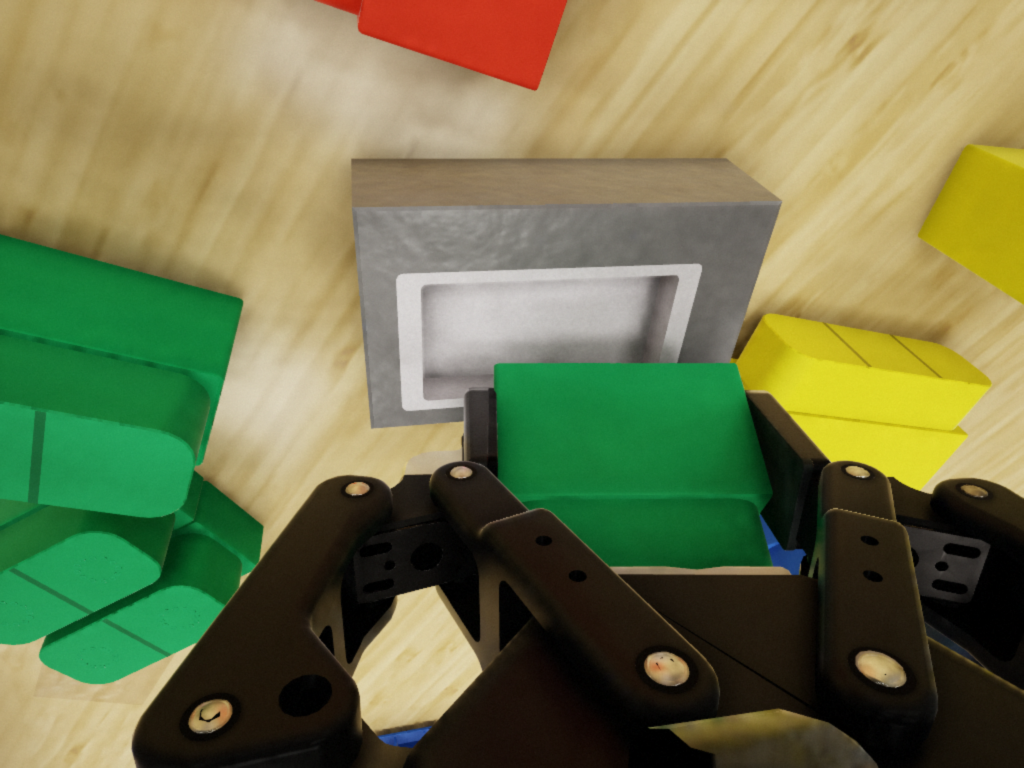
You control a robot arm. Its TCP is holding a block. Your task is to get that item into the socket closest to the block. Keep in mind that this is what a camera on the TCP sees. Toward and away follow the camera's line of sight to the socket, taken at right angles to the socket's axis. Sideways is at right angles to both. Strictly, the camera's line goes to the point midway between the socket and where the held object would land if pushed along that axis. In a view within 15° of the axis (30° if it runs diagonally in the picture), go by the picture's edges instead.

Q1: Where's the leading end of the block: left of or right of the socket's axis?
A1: Right

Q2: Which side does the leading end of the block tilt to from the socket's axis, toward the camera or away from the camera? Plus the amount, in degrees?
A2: Toward, 10 degrees

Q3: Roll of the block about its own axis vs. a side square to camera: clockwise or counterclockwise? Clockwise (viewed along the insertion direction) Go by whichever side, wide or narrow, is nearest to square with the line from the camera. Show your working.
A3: Across its leading end, its midline runs from (493, 398) to (721, 398)
Square to the camera, that would run from (495, 413) to (725, 382)
So it's rolled about 13° clockwise
Final answer: Clockwise

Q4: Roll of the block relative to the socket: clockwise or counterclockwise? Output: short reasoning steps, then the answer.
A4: Across its leading end, its midline runs from (493, 398) to (721, 398)
Matched to the socket, that would run from (493, 394) to (718, 402)
So it's rolled about 4° counterclockwise
Final answer: Counterclockwise

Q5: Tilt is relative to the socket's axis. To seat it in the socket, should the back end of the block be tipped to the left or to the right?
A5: right

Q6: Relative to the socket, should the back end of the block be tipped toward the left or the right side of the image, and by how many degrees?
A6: Toward the right side, 15 degrees

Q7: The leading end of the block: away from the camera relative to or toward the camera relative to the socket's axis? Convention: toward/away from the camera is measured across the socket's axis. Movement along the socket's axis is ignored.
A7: Away

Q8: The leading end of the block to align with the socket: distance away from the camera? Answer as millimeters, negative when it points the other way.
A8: -18.6

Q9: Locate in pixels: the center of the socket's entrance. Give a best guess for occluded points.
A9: (548, 339)

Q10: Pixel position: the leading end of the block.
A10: (608, 398)

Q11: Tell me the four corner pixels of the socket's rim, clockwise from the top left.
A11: (420, 284), (680, 274), (653, 384), (423, 401)

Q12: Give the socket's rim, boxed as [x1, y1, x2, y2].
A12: [420, 274, 680, 401]

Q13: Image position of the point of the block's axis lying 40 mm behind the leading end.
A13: (626, 535)

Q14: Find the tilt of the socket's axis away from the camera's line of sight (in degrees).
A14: 37 degrees

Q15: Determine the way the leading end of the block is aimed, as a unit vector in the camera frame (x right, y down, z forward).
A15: [-0.02, -0.80, 0.60]

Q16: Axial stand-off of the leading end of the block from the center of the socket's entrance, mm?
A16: 11.1 mm

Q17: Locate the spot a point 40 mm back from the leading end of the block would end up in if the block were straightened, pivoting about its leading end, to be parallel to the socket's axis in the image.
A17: (662, 507)

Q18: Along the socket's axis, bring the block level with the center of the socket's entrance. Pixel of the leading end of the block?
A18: (596, 374)
